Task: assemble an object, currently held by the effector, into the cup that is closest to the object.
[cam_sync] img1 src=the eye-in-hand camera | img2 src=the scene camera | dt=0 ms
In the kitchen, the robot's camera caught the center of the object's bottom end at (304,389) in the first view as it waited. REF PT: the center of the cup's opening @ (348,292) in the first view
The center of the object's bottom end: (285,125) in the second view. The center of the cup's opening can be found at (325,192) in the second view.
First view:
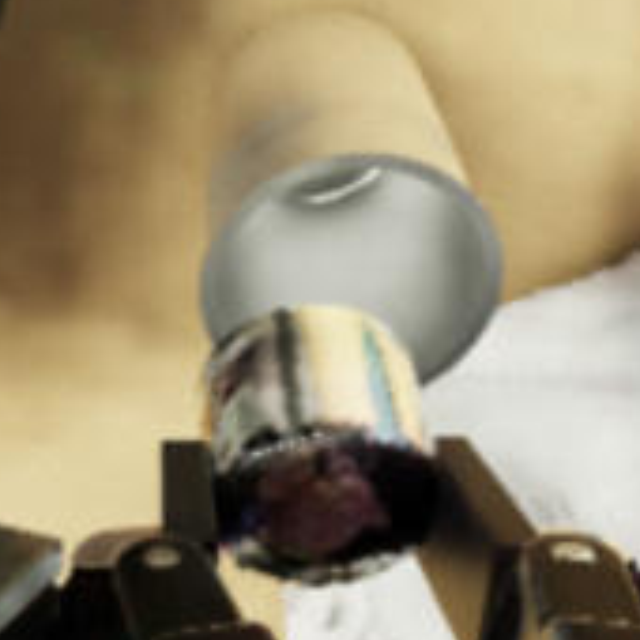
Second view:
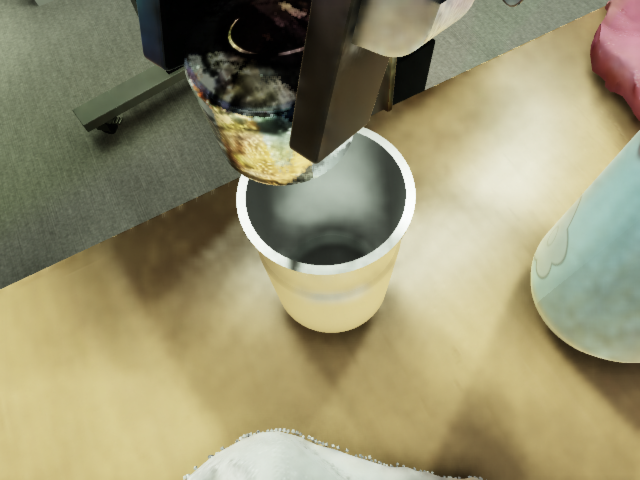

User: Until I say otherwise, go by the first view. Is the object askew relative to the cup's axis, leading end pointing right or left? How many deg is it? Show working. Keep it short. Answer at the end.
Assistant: Leading end at (304,389)
30 mm back along its center line: (322,517)
If it were straight, that would be at (317,510)
The difference has a component of 4.0 px right
At about 6.59 px/mm, that's 4.0 / 6.59 = 0.6 mm
Its tail end leans asin(0.6 / 30) = 1° that way, so its leading end points left
Answer: Left, 1°
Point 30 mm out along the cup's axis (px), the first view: (366,387)
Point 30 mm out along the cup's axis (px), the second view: (320,131)
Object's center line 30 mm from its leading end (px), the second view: (267,38)
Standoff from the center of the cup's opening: 27.7 mm
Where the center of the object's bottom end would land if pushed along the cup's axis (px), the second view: (296,181)
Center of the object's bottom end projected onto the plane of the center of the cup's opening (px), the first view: (294,301)

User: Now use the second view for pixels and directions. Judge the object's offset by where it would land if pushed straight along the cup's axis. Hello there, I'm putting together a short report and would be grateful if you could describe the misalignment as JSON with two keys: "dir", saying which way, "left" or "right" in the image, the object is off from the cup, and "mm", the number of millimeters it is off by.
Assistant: {"dir": "left", "mm": 8.9}

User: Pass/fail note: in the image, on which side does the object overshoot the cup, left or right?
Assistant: Left
